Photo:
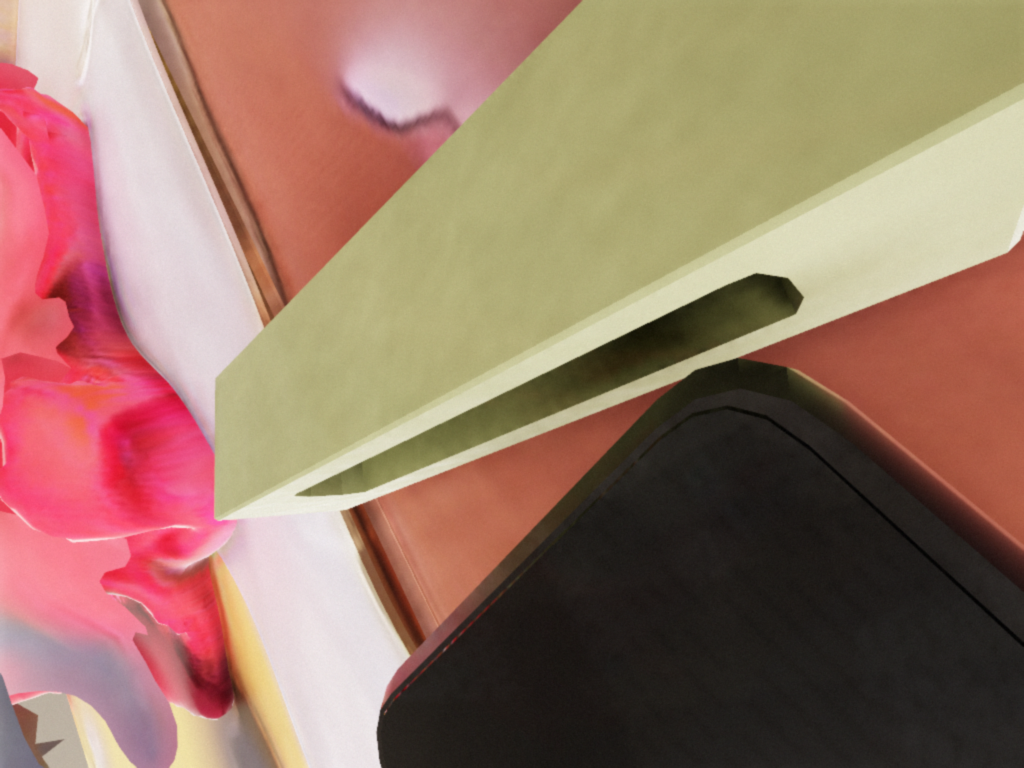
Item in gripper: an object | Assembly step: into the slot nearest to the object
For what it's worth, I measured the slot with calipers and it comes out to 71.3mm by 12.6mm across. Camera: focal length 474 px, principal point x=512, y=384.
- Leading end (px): x=511, y=559
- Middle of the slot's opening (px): x=473, y=430
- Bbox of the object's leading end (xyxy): [371, 353, 722, 690]
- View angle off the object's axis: 77.4°
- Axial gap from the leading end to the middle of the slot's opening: 15.0 mm
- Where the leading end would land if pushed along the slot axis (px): x=486, y=428

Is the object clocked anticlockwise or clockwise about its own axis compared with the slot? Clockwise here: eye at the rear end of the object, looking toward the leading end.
Anticlockwise

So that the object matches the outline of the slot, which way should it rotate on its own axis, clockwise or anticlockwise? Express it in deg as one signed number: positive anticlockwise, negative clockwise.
-2.4

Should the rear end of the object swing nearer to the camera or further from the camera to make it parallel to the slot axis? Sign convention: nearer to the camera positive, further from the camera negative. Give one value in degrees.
-14.9

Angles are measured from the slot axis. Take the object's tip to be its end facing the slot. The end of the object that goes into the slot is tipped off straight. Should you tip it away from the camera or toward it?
toward

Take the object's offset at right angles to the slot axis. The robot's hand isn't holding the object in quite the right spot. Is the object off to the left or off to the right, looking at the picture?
It's off to the right.
